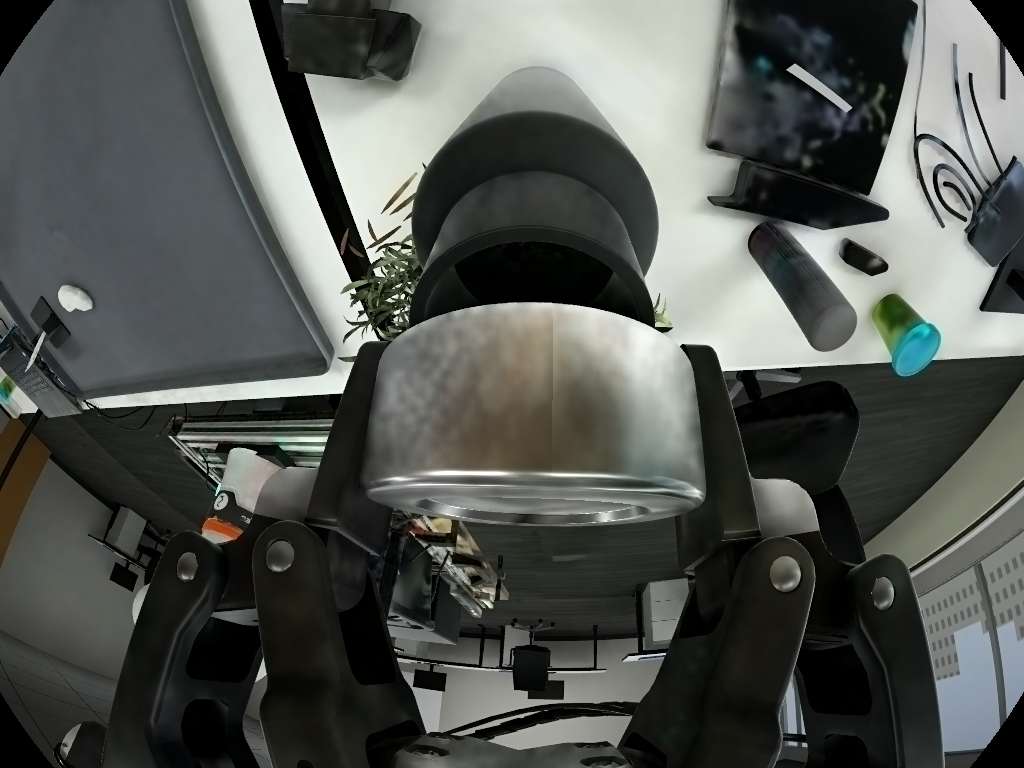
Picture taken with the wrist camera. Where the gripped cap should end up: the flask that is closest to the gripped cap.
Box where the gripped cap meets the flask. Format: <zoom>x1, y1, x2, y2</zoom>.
<zoom>190, 130, 740, 680</zoom>
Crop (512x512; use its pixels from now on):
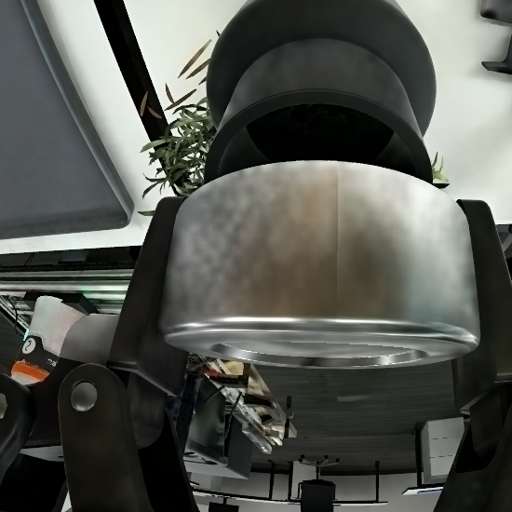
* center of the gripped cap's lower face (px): [321, 242]
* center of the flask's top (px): [317, 195]
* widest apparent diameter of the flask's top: 231 px
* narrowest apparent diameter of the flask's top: 176 px
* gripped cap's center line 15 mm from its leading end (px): [319, 316]
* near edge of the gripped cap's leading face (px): [326, 157]
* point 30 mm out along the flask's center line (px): [312, 320]
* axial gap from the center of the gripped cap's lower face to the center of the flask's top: 10 mm
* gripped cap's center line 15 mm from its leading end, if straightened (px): [319, 306]
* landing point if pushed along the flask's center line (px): [322, 206]
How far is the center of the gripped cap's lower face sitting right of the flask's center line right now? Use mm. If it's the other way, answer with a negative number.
1
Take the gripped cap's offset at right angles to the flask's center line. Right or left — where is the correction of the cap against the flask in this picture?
Left
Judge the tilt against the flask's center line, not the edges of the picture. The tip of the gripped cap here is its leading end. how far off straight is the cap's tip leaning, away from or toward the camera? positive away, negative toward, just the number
-19°
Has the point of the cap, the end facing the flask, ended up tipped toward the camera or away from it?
Toward the camera
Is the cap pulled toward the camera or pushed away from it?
pushed
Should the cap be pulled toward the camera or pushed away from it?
pulled
